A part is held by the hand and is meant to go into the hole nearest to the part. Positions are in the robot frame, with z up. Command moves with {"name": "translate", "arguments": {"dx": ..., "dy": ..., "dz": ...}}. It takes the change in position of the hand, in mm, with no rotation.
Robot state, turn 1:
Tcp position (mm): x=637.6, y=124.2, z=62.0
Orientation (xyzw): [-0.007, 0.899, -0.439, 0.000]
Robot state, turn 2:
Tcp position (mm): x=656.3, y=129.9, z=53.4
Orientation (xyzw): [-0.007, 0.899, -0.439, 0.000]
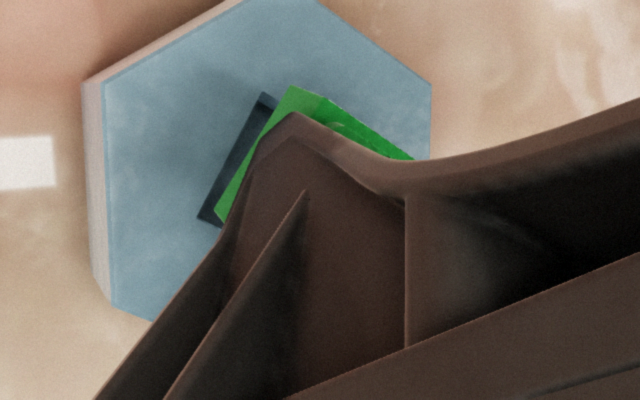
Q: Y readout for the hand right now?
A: 129.9
